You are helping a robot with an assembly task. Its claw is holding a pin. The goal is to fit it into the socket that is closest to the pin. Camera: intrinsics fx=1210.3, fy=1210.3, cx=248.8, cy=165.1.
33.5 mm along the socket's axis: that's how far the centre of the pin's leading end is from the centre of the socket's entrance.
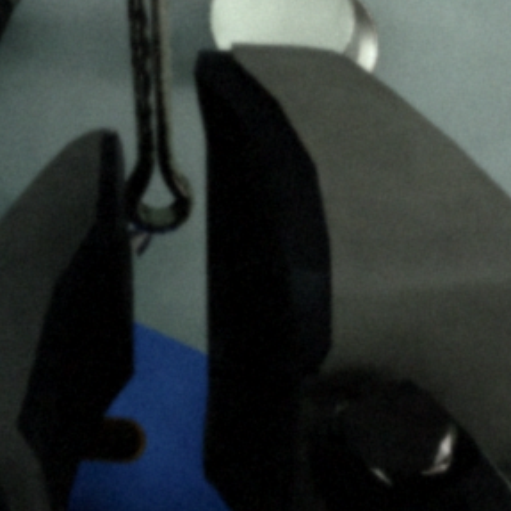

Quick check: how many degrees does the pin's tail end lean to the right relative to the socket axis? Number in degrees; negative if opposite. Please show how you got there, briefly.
Leading end at [159, 230]
20 mm back along its center line: [151, 65]
If it were straight, that would be at [185, 69]
The difference has a component of 34.1 px to the left
At about 10.06 px/mm, that's 34.1 / 10.06 = 3.4 mm
Its tail end leans asin(3.4 / 20) = 10° that way, so its leading end points to the right
So: -10
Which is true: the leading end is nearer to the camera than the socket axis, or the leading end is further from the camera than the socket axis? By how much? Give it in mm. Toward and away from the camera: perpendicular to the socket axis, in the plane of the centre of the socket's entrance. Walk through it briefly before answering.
Leading end at [159, 230], socket at [96, 438]
Gap along the axis ≈ 33.5 mm
Pushed straight in, it lands at [125, 450]
Its miss has a component of 8.3 px nearer to the camera
Scale that way ≈ 5.96 px/mm
Offset = 8.3 / 5.96 = 1.4 mm
So: 1.4 mm nearer
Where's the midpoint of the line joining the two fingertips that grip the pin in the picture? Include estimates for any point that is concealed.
[155, 147]
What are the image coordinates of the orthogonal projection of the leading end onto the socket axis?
[127, 218]
